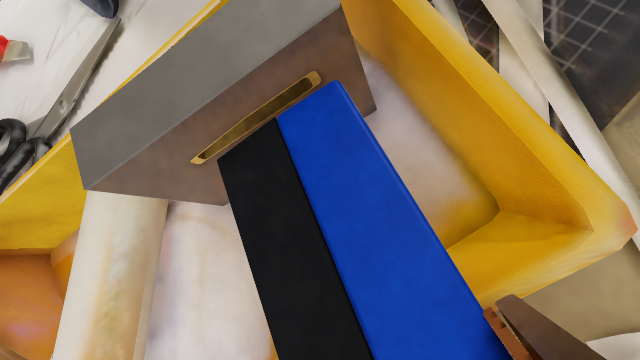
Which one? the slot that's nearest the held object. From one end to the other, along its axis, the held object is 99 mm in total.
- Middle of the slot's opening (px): [251, 121]
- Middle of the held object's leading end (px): [274, 122]
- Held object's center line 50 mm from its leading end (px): [337, 272]
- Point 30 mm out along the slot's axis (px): [286, 194]
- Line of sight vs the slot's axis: 57°
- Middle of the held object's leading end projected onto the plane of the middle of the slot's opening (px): [263, 100]

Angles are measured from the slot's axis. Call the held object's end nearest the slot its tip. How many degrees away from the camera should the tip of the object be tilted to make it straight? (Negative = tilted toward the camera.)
-9°

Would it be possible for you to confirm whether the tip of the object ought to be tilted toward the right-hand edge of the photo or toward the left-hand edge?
It ought to be tilted toward the left-hand edge.

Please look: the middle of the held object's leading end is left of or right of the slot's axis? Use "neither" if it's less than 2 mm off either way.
Right

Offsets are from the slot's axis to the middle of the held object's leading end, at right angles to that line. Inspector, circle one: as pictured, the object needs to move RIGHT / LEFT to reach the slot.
Left

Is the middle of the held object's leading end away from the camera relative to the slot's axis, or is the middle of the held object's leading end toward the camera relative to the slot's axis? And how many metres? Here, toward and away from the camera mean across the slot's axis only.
Toward, 0.009 m

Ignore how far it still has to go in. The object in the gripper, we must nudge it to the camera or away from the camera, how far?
Away from the camera, 9 mm.
